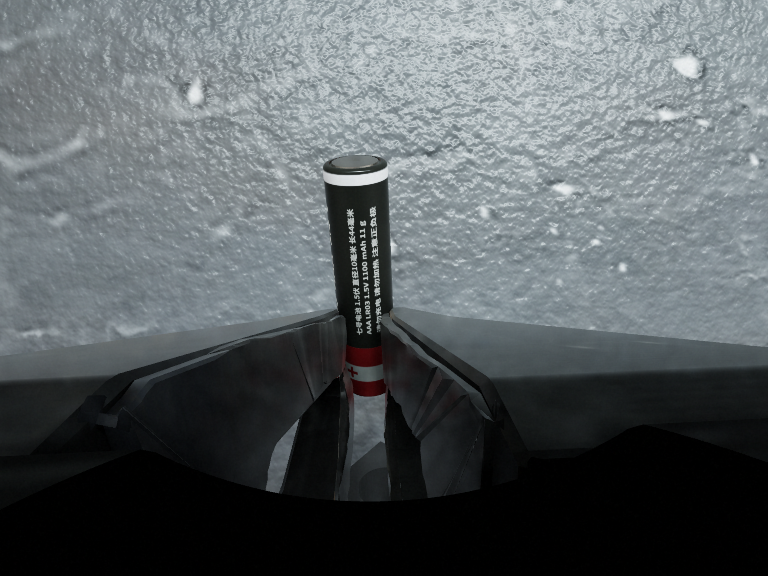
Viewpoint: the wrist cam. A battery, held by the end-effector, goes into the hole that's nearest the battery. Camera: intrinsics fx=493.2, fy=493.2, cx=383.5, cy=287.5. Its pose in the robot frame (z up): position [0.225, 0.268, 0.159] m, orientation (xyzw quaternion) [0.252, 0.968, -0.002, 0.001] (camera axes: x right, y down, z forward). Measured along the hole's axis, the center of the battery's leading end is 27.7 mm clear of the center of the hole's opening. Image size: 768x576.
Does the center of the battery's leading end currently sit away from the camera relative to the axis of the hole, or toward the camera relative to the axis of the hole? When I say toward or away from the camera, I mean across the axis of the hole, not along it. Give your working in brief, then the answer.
Leading end at (370, 385), hole at (385, 486)
Gap along the axis ≈ 27.7 mm
Pushed straight in, it lands at (377, 494)
Its miss has a component of 6.8 px toward the camera
Scale that way ≈ 3.37 px/mm
Offset = 6.8 / 3.37 = 2.0 mm
=> toward
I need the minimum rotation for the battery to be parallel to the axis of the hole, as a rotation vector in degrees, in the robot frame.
[6, -3, 0]
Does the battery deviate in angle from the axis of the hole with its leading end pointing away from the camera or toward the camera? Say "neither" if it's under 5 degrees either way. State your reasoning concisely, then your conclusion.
Leading end at (370, 385)
30 mm back along its center line: (360, 246)
If it were straight, that would be at (362, 240)
The difference has a component of 5.7 px toward the camera
At about 1.61 px/mm, that's 5.7 / 1.61 = 3.5 mm
Its back end leans asin(3.5 / 30) = 7° that way, so its leading end points away from the camera
=> away
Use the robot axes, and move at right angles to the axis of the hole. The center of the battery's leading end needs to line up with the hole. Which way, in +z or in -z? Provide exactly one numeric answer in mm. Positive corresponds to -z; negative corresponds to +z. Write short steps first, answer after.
Move right ≈ 1.8 mm, along [-0.90, 0.44, -0.03]
Move away from the camera ≈ 2.0 mm, along [-0.14, -0.34, -0.93]
z: 1.8 × -0.03 + 2.0 × -0.93 = -1.9 mm
=> 1.9
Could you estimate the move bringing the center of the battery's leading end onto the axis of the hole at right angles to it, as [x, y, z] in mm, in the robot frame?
[-1.9, 0.1, -1.9]
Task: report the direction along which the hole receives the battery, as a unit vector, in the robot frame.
[0.42, 0.83, -0.37]
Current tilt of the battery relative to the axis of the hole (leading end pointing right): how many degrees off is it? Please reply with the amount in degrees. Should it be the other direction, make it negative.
0
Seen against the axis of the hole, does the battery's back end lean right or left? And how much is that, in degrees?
0 degrees
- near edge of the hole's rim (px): (386, 508)
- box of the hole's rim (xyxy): [357, 467, 412, 508]
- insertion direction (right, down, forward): [0.04, 0.93, 0.36]
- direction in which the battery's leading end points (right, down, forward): [0.04, 0.88, 0.47]
